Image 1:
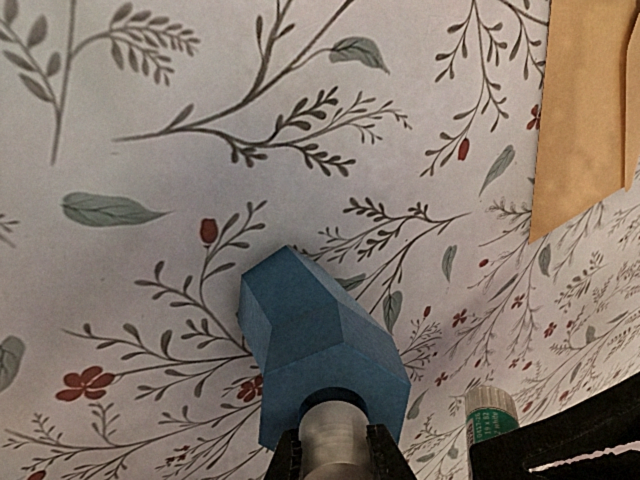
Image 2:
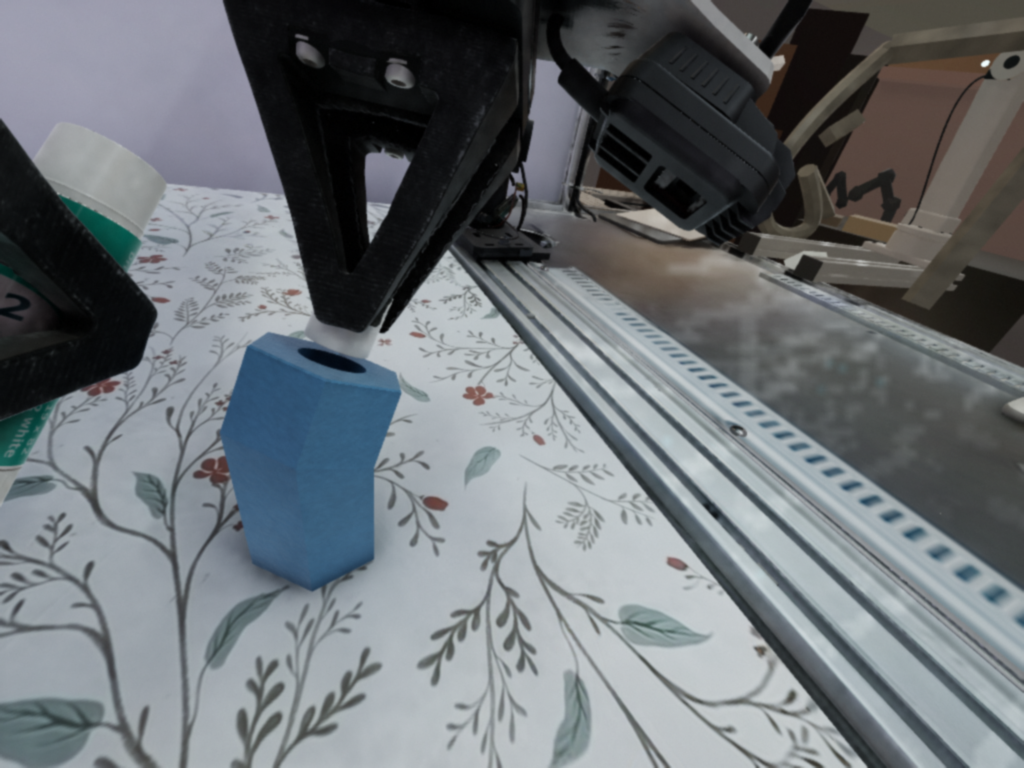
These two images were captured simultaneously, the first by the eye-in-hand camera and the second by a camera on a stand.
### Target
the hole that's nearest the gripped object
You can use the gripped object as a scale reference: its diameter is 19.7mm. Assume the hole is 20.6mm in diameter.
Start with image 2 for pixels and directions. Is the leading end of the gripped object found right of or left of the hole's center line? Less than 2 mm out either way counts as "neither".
neither

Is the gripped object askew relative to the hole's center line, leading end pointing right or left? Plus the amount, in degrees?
Left, 3°

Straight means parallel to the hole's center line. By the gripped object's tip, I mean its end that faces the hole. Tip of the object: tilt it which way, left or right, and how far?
3° to the right
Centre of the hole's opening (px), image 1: (333, 416)
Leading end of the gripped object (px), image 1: (334, 431)
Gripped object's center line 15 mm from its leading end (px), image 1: (338, 478)
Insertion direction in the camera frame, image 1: [-0.03, -0.29, 0.96]
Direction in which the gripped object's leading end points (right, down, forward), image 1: [-0.02, -0.23, 0.97]
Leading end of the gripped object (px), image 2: (336, 345)
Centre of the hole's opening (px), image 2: (333, 360)
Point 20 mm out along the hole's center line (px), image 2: (353, 299)
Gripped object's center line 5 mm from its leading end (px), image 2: (343, 330)
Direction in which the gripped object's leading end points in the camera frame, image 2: [-0.43, 0.90, 0.12]
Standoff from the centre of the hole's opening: 0.0049 m
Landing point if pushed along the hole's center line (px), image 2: (331, 360)
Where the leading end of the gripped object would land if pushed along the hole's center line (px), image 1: (333, 417)

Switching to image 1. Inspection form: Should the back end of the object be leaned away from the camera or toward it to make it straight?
The back end should be leaned 4° away from the camera.

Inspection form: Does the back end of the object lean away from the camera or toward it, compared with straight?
The back end leans 4° toward the camera.
